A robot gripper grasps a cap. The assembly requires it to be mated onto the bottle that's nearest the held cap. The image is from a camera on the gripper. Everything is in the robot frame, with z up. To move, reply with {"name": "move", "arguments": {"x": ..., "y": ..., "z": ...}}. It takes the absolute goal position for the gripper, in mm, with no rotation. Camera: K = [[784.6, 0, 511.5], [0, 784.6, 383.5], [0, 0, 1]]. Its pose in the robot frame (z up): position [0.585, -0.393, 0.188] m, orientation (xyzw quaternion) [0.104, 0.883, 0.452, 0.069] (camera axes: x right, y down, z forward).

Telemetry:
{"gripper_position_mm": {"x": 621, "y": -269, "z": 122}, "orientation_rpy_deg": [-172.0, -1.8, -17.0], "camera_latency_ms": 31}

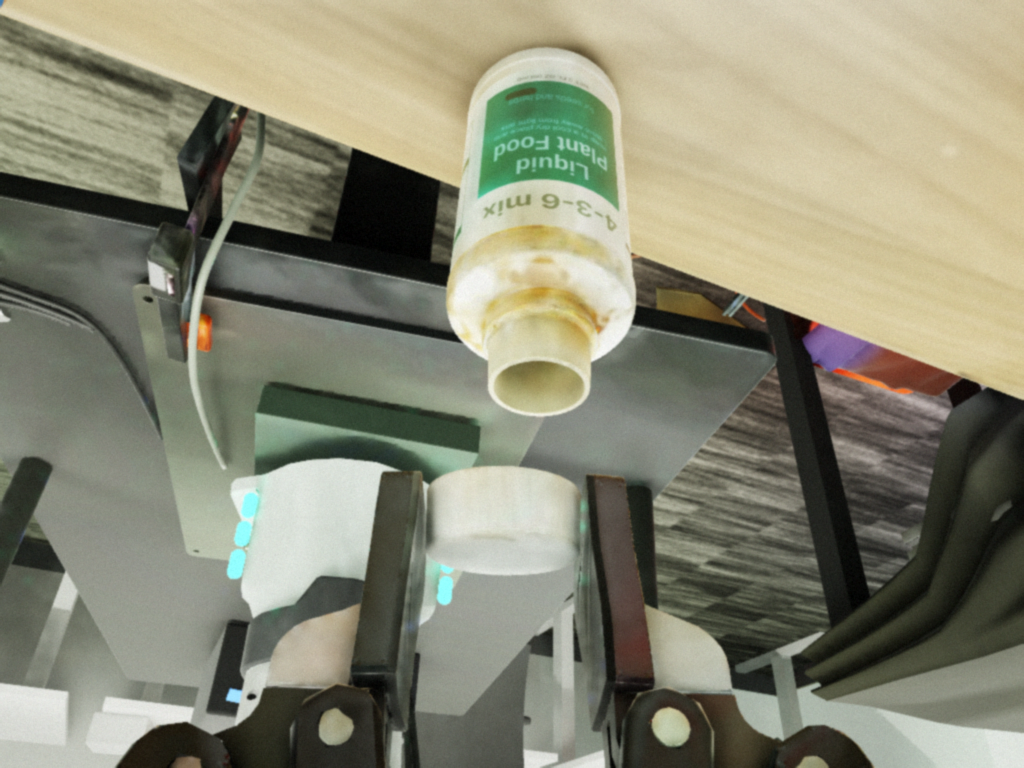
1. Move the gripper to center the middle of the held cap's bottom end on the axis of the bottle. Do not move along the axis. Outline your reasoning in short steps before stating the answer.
Now at {"x": 621, "y": -269, "z": 122}
Move by {"x": -4, "y": 11, "z": 0}
x: 621 - 4 = 617
y: -269 + 11 = -258
z: 122 + 0 = 122
=> {"name": "move", "arguments": {"x": 617, "y": -258, "z": 122}}
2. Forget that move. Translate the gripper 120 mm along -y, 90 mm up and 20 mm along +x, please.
{"name": "move", "arguments": {"x": 641, "y": -389, "z": 212}}
